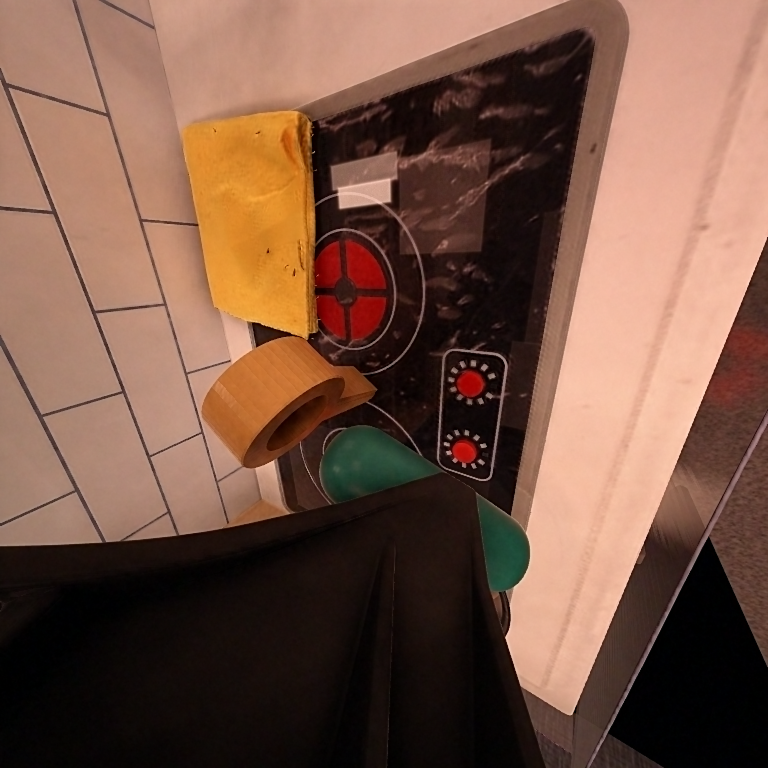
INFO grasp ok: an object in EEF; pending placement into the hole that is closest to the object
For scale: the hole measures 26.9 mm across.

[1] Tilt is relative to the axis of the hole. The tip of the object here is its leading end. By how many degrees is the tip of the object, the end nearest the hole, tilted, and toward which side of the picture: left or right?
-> 14° to the left
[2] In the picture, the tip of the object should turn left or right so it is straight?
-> right
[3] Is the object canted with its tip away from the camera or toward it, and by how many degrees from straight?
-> Tip toward the camera, 11°
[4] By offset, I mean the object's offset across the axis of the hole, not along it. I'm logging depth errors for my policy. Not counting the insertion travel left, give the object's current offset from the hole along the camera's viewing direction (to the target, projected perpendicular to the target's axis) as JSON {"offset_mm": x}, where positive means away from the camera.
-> {"offset_mm": -13.0}
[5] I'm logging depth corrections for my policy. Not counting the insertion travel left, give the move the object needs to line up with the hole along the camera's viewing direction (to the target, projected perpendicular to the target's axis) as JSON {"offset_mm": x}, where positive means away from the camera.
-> {"offset_mm": 13.0}
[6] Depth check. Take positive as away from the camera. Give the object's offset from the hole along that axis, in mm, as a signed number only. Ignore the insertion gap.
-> -13.0
